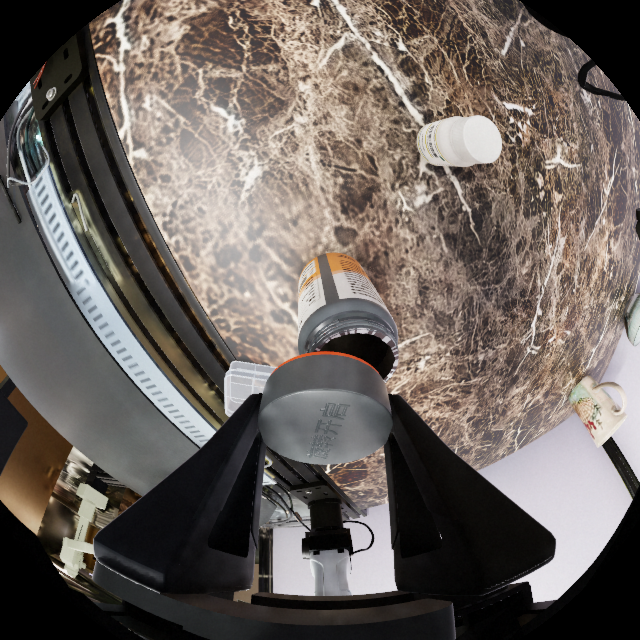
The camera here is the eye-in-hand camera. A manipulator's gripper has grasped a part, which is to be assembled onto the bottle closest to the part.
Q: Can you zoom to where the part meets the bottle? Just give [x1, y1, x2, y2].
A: [150, 230, 420, 500]
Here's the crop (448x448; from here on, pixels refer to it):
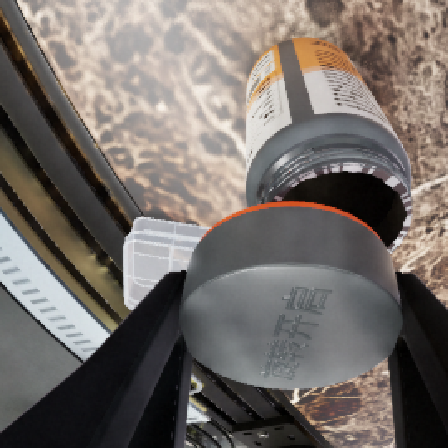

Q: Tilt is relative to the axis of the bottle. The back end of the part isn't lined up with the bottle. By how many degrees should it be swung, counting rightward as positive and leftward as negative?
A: +4.7°

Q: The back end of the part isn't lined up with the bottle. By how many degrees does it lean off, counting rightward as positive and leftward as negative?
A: -4.7°

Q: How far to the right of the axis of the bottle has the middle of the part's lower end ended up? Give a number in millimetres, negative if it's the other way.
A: -15.1

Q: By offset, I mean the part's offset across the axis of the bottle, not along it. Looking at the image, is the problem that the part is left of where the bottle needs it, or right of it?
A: It's left of it.

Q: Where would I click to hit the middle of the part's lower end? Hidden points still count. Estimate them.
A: (290, 277)

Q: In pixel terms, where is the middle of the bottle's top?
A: (339, 226)

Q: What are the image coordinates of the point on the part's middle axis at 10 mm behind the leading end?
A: (290, 309)

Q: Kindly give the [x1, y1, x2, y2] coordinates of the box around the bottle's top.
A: [261, 162, 413, 278]

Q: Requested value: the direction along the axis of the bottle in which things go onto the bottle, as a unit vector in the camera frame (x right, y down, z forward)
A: [-0.07, -0.52, 0.85]

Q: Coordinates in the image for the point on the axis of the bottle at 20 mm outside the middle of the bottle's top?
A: (352, 279)

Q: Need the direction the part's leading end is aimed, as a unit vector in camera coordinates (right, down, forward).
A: [0.02, -0.52, 0.85]

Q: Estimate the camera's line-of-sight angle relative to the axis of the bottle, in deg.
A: 43.2

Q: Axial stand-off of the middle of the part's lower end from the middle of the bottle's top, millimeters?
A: 17.1 mm

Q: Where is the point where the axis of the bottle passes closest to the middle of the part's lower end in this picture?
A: (350, 271)

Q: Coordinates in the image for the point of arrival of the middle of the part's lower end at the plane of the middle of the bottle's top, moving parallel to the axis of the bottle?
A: (285, 232)
